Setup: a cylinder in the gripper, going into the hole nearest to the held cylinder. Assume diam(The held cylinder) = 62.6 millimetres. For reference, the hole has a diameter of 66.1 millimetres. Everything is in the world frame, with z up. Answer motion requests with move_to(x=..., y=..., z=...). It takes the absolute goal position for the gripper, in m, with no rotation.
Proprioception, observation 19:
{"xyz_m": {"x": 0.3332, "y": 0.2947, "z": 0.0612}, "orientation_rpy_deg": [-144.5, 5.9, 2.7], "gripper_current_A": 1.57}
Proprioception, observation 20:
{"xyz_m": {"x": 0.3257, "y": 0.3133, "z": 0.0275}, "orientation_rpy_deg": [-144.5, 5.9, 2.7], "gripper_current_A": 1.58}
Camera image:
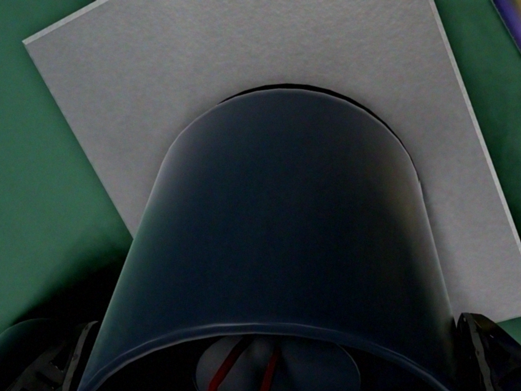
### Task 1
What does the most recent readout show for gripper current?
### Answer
1.58 A

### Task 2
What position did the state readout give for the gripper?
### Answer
{"x": 0.3257, "y": 0.3133, "z": 0.0275}

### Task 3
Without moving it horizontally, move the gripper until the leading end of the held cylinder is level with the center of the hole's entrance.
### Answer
move_to(x=0.3257, y=0.3133, z=0.0202)
